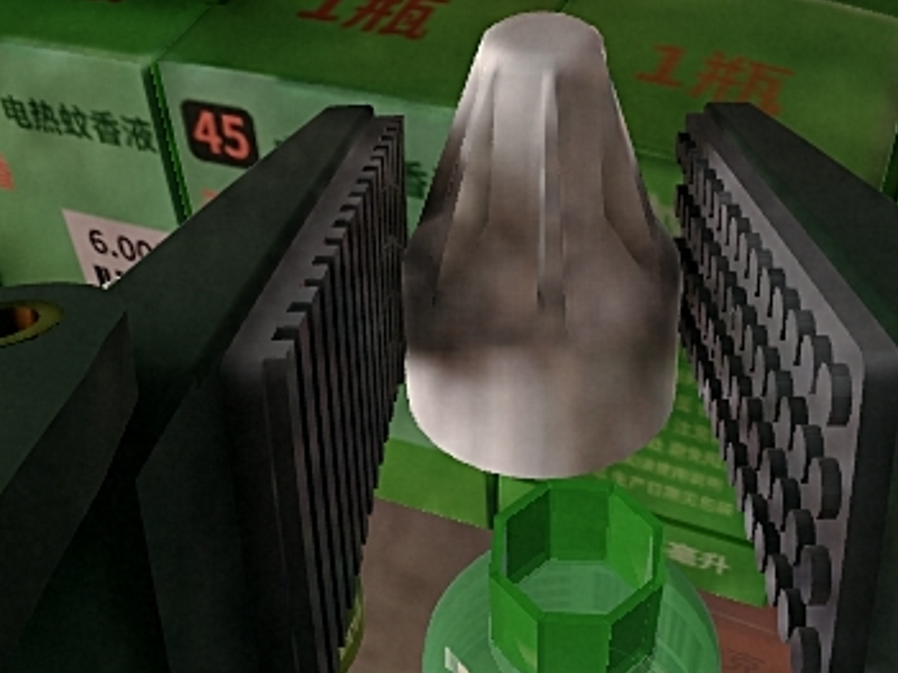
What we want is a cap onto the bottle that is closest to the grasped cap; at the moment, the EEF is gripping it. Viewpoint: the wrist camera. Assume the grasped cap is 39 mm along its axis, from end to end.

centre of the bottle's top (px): (577, 549)
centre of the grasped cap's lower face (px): (541, 383)
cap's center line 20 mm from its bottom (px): (541, 220)
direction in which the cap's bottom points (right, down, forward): [-0.02, 0.66, 0.75]
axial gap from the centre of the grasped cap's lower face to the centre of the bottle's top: 25.8 mm
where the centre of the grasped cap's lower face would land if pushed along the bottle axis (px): (540, 530)
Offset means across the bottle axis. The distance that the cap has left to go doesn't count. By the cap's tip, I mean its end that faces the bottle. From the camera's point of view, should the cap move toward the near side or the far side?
Toward the near side.
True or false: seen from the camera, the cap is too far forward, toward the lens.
False
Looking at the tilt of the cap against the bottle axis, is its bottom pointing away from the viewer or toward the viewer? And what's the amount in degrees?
toward, 6 deg
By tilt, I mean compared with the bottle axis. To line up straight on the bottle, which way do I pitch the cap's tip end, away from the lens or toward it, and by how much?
Away from the lens, 6°
